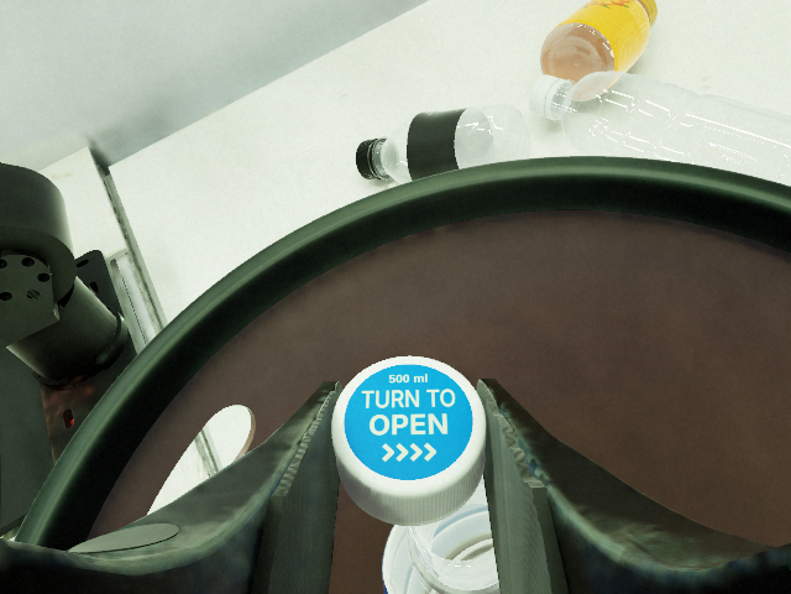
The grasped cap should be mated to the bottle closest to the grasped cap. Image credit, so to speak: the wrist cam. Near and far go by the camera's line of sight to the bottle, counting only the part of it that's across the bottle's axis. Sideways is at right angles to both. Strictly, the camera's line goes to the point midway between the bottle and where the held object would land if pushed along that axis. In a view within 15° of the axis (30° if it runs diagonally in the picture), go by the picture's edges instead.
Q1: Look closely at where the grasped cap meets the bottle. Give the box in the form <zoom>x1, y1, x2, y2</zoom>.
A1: <zoom>300, 310, 580, 590</zoom>
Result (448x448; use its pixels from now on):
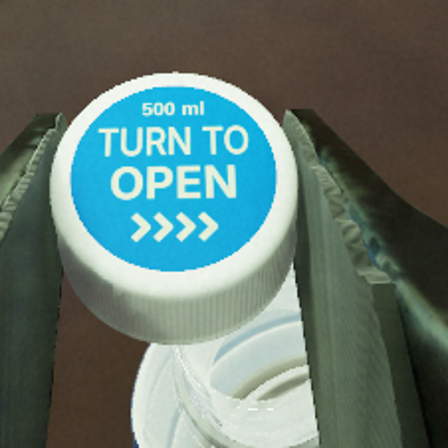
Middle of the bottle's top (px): (255, 320)
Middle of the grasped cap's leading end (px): (176, 227)
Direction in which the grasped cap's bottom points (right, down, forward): [0.05, 0.62, 0.78]
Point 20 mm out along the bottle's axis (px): (230, 264)
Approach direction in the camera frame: [0.23, 0.60, 0.76]
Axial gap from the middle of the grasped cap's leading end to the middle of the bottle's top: 21.1 mm
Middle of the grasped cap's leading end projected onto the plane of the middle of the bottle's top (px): (207, 288)
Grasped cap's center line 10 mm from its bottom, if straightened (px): (159, 193)
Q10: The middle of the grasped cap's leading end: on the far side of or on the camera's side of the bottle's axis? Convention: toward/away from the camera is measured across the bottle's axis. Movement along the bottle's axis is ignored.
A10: Far side
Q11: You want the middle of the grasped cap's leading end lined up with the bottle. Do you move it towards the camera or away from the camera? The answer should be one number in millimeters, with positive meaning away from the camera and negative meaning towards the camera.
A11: -7.5
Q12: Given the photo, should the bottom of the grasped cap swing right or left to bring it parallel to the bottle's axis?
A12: Right
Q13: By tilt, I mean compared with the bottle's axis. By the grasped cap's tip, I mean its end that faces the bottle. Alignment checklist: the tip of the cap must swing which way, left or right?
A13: right
